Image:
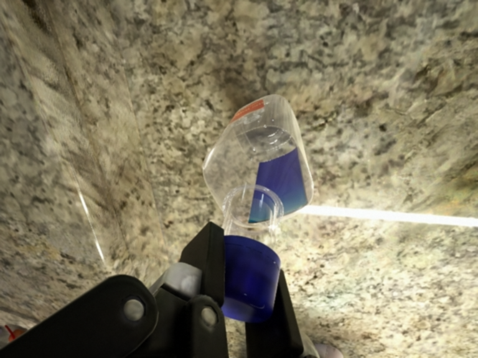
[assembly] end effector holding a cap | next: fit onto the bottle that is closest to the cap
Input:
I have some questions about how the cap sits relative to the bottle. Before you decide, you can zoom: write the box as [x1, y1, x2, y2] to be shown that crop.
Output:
[160, 200, 300, 340]
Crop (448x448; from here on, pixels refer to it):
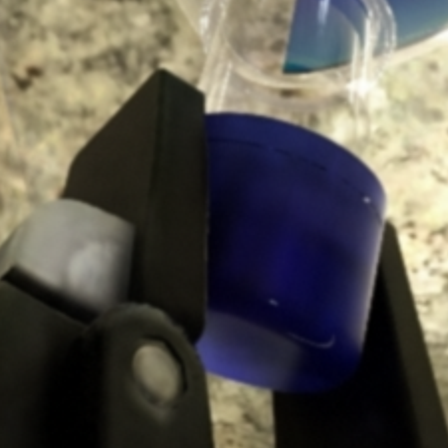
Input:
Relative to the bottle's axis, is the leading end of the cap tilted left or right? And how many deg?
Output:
right, 5 degrees
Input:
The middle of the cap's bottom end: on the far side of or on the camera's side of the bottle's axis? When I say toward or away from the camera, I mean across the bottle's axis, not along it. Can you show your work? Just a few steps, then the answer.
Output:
Leading end at [272, 177], bottle at [280, 122]
Gap along the axis ≈ 6.6 mm
Pushed straight on, it lands at [278, 142]
Its miss has a component of 19.8 px away from the camera
Scale that way ≈ 5.24 px/mm
Offset = 19.8 / 5.24 = 3.8 mm
Answer: far side
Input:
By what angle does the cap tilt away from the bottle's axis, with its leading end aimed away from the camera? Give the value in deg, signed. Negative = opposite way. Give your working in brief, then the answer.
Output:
If it were straight, the cap would be seen about 47° from end-on
It's seen about 64° from end-on
Its back end leans 64 - 47 = 17° away from the camera, so its leading end points towards the camera
Answer: -17
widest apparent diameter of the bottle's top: 181 px
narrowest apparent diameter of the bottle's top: 135 px
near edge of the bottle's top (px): [292, 51]
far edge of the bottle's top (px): [269, 186]
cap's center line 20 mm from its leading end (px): [229, 330]
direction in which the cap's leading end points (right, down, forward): [0.27, -0.69, 0.68]
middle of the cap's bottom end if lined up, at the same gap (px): [274, 157]
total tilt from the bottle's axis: 18 degrees
